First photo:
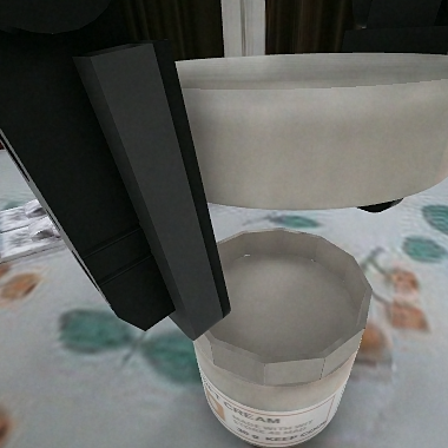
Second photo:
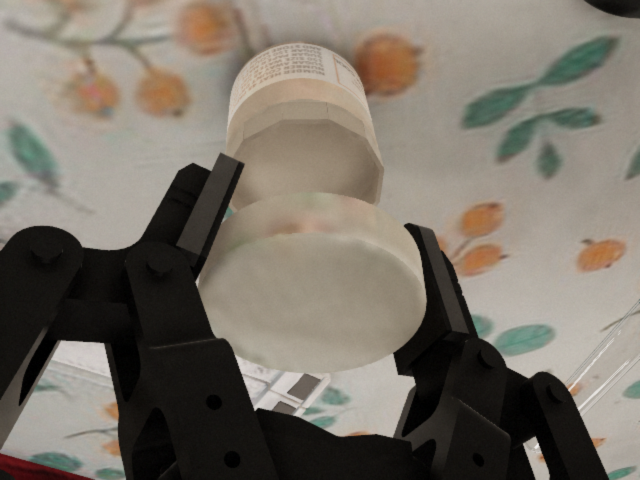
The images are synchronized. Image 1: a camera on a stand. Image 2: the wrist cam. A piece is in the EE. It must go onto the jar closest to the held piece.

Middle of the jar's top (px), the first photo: (275, 279)
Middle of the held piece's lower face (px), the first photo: (284, 143)
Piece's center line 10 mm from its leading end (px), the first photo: (287, 82)
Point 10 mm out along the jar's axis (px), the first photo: (276, 250)
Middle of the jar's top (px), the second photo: (304, 187)
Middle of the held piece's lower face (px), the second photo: (312, 274)
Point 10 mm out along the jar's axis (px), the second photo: (306, 209)
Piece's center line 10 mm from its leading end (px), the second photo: (311, 305)
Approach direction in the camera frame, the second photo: [-0.07, -0.69, 0.72]
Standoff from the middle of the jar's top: 3.6 cm
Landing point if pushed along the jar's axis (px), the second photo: (305, 185)
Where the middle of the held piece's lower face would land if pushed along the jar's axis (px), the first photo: (277, 280)
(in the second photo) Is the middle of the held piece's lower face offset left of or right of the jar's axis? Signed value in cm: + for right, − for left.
0.0
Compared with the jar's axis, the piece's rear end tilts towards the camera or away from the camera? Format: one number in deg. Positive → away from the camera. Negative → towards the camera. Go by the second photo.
1
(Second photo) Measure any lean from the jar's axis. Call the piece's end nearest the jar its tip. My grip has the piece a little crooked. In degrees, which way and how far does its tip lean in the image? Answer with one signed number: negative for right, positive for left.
-4°
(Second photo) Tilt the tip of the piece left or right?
Left
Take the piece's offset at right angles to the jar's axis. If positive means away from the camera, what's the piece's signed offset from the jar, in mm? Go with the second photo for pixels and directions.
-1 mm
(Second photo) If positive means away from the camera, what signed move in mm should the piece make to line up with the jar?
+1 mm
